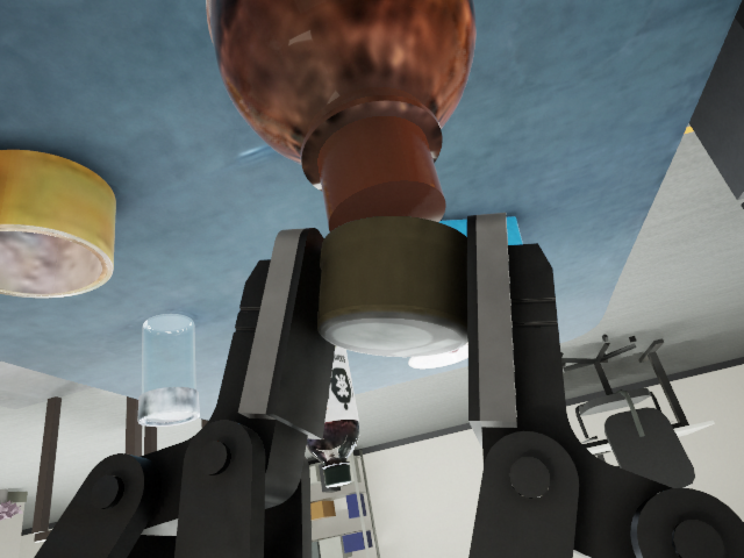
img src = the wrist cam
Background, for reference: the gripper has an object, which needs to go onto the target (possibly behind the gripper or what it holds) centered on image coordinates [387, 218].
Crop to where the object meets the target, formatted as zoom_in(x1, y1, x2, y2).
zoom_in(280, 120, 520, 360)
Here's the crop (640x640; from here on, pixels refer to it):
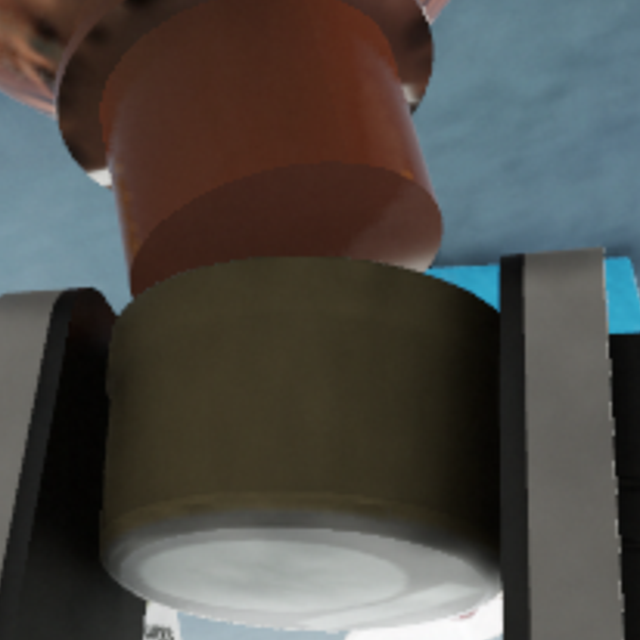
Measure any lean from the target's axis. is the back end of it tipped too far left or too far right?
left
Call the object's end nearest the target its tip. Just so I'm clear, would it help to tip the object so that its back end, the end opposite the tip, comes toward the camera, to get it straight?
Yes
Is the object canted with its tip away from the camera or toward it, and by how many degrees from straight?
Tip toward the camera, 2°
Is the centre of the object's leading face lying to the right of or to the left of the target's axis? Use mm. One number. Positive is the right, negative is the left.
0.4
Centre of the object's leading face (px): (314, 355)
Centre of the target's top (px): (287, 263)
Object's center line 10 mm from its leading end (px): (308, 478)
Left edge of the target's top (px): (131, 302)
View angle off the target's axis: 58°
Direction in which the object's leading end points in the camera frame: [0.06, -0.92, 0.39]
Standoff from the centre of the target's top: 8.5 mm
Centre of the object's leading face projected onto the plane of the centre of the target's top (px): (291, 263)
